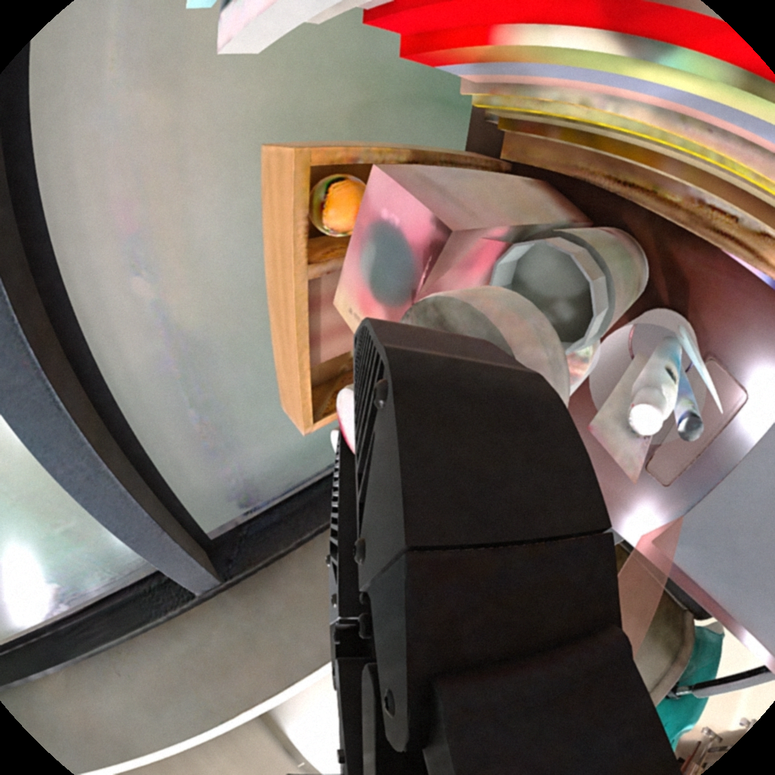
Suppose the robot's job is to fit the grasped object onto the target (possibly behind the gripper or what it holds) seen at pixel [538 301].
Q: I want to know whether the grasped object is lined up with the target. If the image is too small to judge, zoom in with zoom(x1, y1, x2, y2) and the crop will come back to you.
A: zoom(320, 170, 710, 560)
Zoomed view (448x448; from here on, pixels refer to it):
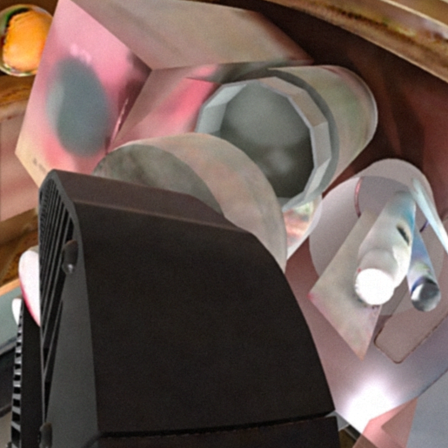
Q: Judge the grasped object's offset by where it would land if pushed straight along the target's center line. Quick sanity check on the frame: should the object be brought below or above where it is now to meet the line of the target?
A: Above
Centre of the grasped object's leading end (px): [196, 234]
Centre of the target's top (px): [251, 150]
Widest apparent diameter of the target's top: 141 px
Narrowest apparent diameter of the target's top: 118 px
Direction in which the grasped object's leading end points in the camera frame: [0.81, -0.26, 0.53]
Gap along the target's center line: 47.7 mm
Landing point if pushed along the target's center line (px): [262, 190]
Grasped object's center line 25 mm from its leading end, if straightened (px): [143, 269]
